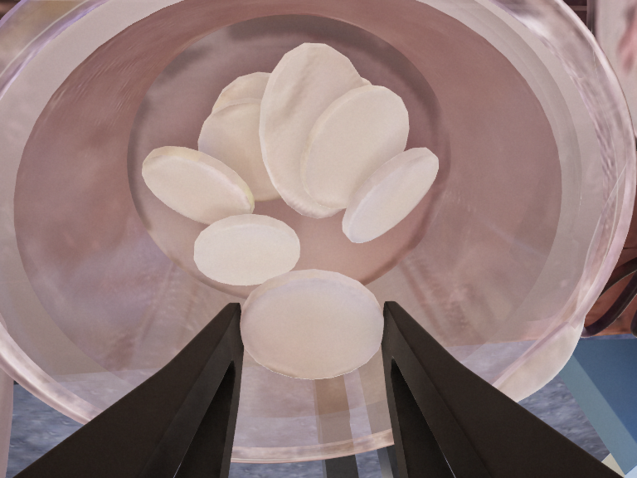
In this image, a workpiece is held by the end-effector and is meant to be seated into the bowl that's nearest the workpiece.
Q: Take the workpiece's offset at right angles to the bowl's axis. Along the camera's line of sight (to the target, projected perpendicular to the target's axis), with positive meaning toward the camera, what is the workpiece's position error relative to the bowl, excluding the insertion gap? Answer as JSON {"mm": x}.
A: {"mm": -1.5}
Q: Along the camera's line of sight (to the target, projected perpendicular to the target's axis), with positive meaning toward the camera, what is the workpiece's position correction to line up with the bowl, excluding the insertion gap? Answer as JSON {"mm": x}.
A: {"mm": 1.5}
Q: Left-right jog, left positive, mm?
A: 0.6 mm
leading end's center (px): [312, 322]
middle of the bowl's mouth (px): [308, 312]
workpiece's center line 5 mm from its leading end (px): [313, 336]
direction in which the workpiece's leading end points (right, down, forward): [-0.05, -0.60, 0.80]
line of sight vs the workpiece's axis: 49 degrees
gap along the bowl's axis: 2.4 mm
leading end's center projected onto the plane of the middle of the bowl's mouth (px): [311, 315]
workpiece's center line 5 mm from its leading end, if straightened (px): [314, 336]
